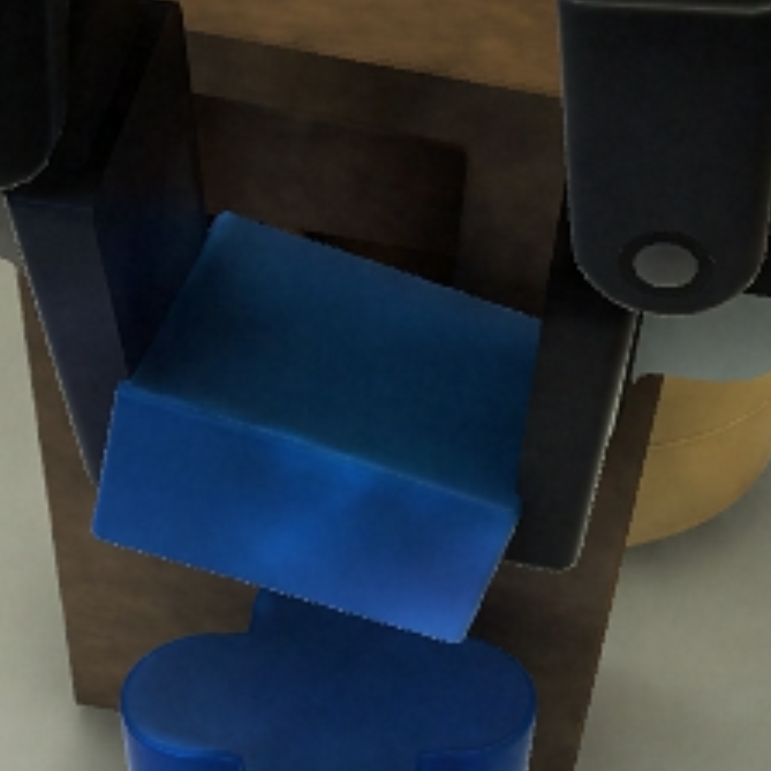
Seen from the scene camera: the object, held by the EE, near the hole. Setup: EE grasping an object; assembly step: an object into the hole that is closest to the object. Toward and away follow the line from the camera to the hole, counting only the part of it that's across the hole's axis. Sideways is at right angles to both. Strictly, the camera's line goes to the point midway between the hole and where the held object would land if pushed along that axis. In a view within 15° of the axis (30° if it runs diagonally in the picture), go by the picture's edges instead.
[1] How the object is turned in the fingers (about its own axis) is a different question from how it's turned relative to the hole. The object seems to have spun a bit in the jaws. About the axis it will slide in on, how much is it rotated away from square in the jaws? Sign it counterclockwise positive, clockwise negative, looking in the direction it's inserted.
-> -10°
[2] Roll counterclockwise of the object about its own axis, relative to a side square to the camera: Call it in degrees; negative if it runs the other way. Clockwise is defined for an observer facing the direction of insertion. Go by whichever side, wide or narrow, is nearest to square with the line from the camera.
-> 2
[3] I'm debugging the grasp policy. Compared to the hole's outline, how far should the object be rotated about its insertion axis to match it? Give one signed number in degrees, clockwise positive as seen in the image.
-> -11°
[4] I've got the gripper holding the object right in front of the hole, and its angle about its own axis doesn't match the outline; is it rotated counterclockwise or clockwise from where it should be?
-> It's rotated 11° clockwise from where it should be.
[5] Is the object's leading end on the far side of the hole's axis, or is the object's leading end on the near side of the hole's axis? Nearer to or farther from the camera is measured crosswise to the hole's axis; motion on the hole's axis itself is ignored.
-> Far side
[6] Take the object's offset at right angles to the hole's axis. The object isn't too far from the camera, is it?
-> Yes, it is.
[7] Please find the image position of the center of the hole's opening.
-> (275, 209)
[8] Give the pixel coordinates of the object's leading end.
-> (370, 334)
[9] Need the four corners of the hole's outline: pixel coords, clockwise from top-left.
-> (80, 72), (469, 142), (449, 332), (98, 269)
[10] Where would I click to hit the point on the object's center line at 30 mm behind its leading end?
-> (303, 530)
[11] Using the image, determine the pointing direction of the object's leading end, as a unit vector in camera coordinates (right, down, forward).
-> [0.09, -0.67, 0.73]
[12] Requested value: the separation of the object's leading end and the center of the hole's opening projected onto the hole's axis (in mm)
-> 9.6 mm
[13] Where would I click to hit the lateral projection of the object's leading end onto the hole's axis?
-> (249, 256)
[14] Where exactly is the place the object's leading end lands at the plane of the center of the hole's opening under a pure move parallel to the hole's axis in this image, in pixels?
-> (390, 284)
